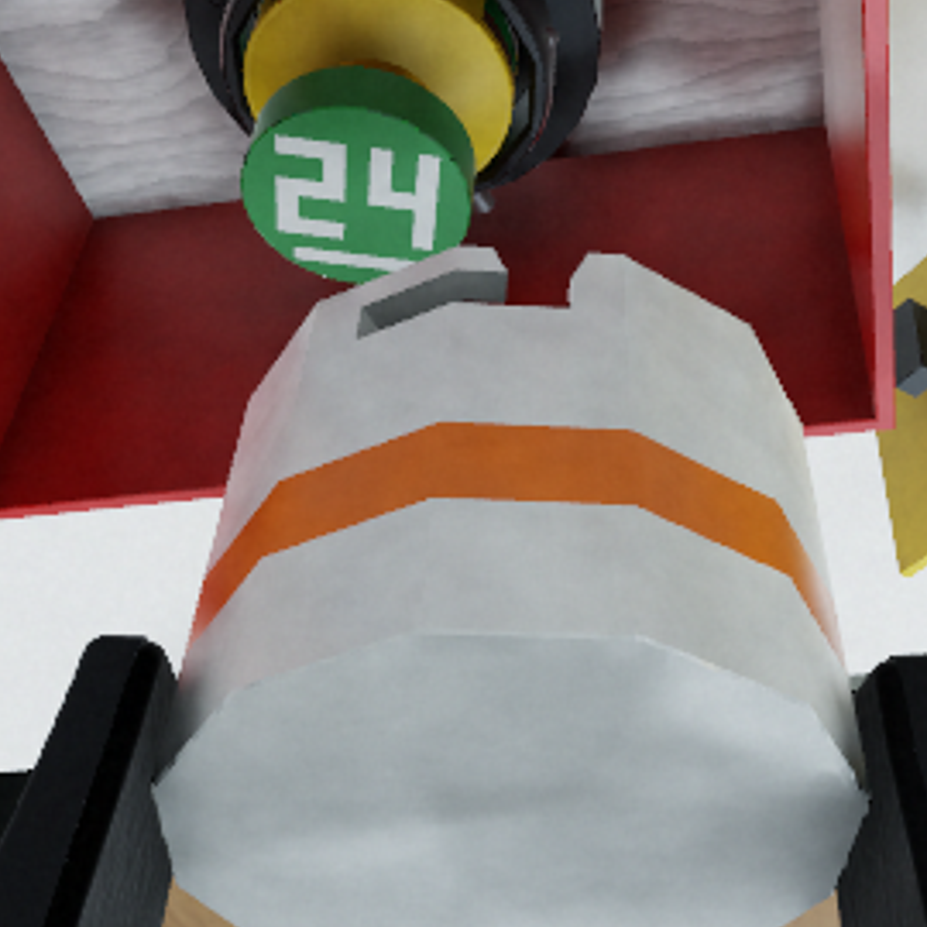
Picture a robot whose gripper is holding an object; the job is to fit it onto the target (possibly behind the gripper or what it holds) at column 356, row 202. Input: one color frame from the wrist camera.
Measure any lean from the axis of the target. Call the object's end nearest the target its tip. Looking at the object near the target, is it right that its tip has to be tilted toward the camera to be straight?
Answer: Yes

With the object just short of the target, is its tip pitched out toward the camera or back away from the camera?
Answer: Back away from the camera

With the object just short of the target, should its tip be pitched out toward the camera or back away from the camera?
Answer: Out toward the camera

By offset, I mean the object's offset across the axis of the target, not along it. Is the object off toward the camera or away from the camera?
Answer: toward the camera

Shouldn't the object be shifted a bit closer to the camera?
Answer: No

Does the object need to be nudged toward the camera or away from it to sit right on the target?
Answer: Away from it

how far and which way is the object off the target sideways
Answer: 26.1 mm right

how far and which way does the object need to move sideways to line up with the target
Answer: 26.1 mm left
